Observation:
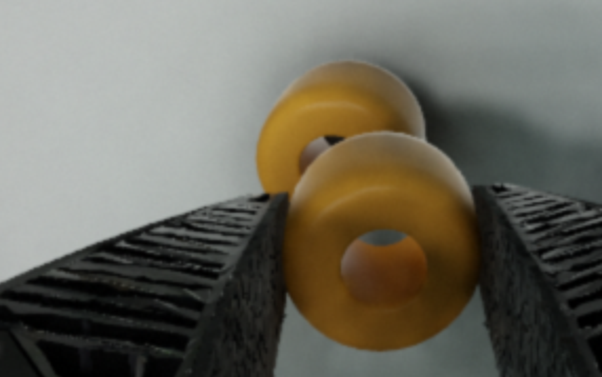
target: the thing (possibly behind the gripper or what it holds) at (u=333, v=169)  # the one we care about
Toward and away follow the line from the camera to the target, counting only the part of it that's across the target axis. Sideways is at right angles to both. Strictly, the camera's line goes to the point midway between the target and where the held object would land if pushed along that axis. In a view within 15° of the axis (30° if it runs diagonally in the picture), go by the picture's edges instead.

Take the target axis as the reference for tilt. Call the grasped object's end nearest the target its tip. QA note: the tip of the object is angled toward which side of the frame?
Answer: Left
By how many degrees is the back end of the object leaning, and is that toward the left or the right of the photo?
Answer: 8°, toward the right.
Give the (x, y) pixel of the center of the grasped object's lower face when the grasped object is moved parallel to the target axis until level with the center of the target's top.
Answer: [392, 177]
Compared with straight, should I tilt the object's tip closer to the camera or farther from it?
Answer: Closer to the camera.
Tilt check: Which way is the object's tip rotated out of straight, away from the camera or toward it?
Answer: The tip is rotated 5° away from the camera.
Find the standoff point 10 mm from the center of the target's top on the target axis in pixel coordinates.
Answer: [320, 195]
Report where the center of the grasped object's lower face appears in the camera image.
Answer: [381, 210]
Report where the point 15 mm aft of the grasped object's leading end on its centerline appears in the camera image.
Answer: [383, 256]
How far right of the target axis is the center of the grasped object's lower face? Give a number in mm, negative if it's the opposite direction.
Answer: 10
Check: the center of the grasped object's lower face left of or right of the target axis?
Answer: Right
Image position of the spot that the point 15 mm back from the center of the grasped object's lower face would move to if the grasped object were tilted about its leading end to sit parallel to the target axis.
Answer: [366, 259]
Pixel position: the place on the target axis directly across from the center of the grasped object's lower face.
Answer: [318, 201]
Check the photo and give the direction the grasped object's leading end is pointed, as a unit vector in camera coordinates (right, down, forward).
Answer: [-0.12, -0.26, 0.96]
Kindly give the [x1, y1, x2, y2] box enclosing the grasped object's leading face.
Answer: [294, 129, 467, 287]
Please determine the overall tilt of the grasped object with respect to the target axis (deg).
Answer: 9°
